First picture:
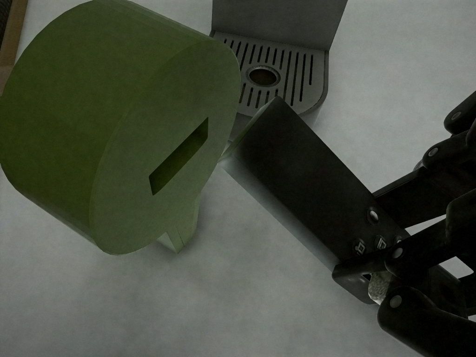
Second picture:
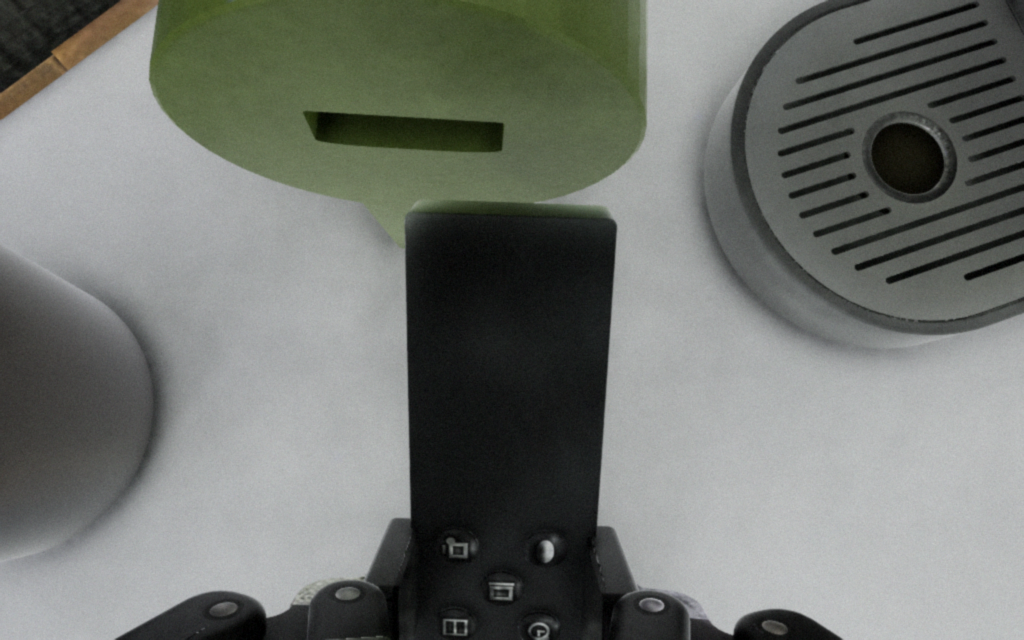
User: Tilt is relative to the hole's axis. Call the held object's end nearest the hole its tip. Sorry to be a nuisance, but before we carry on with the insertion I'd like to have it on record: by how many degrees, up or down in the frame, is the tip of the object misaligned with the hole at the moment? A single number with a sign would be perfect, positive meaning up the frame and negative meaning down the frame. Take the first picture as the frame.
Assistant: +16°
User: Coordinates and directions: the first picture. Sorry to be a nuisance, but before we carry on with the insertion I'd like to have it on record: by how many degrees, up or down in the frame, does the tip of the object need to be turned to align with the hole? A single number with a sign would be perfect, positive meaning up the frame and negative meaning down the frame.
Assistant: -16°
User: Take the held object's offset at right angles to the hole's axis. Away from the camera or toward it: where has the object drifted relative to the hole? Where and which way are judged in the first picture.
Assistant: Away from it
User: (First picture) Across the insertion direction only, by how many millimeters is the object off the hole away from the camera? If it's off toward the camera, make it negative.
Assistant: +5 mm
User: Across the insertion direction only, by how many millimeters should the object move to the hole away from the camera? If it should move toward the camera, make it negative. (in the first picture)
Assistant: -5 mm
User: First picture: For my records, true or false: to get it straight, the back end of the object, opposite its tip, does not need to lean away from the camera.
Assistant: True
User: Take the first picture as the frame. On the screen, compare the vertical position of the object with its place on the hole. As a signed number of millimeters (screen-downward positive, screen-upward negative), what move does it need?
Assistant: +24 mm
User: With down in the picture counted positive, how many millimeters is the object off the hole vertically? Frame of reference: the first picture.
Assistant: -24 mm
